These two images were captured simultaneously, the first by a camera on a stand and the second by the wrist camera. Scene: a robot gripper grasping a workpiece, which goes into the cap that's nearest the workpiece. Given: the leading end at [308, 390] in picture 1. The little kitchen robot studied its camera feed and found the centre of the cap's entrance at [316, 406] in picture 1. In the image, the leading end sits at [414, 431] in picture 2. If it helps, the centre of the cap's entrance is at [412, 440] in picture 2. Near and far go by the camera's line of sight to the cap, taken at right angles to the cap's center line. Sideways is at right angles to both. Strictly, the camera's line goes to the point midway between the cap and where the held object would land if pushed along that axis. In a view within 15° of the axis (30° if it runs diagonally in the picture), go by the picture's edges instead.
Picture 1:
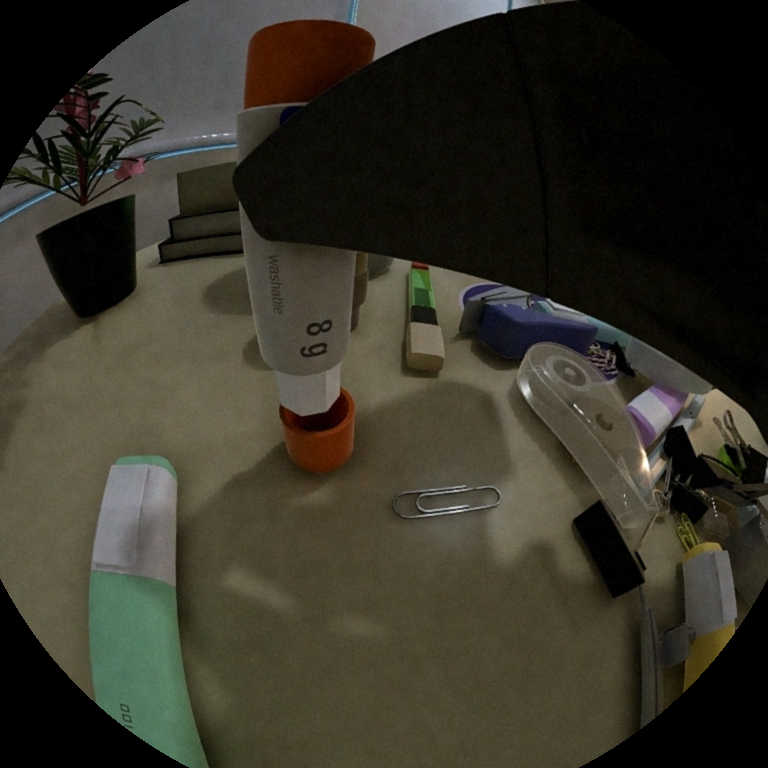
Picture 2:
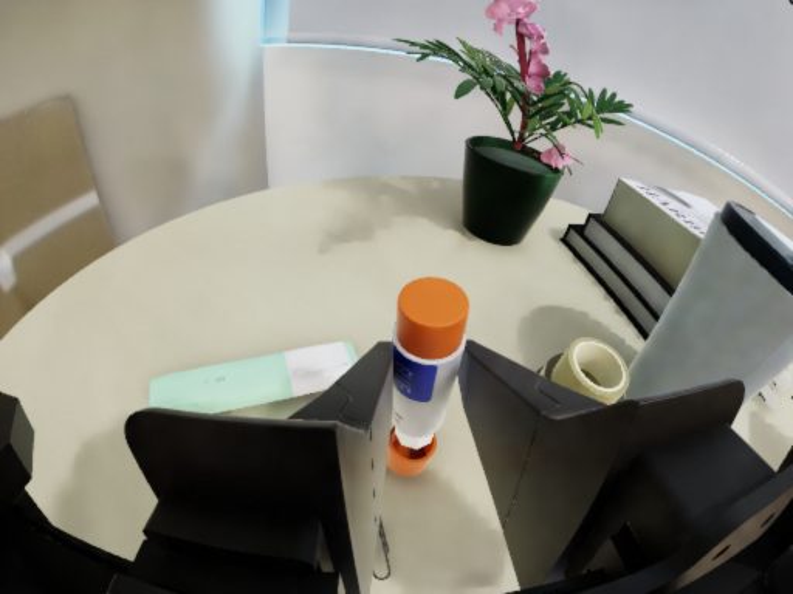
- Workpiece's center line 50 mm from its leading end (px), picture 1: [300, 193]
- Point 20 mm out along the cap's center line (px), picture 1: [312, 347]
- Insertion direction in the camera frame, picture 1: [-0.10, 0.74, 0.66]
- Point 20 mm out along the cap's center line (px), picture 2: [421, 419]
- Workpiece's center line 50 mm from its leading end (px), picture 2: [425, 364]
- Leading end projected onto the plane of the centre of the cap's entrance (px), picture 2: [412, 436]
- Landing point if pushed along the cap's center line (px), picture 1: [310, 405]

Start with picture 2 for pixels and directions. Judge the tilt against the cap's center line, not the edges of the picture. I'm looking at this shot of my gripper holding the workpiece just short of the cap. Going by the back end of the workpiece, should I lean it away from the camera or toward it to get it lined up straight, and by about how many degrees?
Away from the camera, 4°

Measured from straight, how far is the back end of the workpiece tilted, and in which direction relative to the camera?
4°, toward the camera

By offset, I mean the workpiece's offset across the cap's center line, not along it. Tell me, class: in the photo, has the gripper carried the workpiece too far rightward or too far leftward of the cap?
It has carried it too far leftward.

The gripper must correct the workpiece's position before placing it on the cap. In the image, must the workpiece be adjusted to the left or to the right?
To the right

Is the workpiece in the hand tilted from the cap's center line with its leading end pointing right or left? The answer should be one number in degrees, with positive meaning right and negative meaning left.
5

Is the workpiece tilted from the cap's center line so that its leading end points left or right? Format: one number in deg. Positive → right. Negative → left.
5

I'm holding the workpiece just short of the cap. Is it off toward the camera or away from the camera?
It's off away from the camera.

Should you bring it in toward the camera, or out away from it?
In toward the camera
